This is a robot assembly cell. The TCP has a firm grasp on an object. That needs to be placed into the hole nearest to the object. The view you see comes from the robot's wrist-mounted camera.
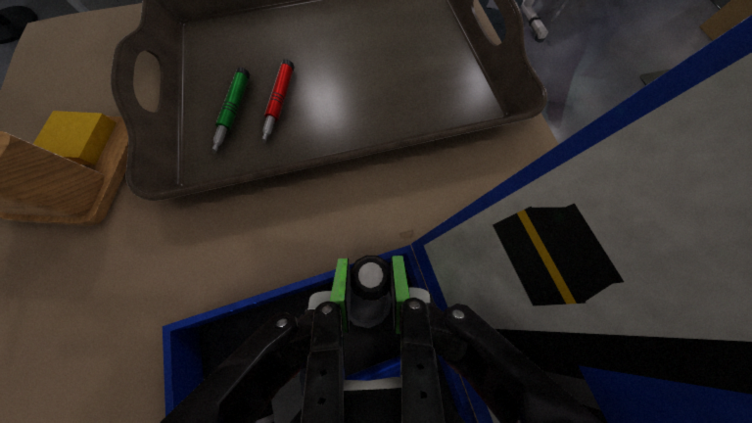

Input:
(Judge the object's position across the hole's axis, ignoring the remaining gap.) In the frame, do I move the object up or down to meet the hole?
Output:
down
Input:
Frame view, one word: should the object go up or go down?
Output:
down
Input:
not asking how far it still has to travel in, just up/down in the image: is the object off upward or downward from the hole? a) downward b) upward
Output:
b
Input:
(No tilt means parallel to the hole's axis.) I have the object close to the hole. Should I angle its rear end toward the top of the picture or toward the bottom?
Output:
Bottom
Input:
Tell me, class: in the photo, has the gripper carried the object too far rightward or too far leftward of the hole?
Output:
It has carried it too far rightward.
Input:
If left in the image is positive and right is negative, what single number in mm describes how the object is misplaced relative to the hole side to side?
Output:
-4.2 mm
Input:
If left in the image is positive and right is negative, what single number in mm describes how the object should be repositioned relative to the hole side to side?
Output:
+4.2 mm
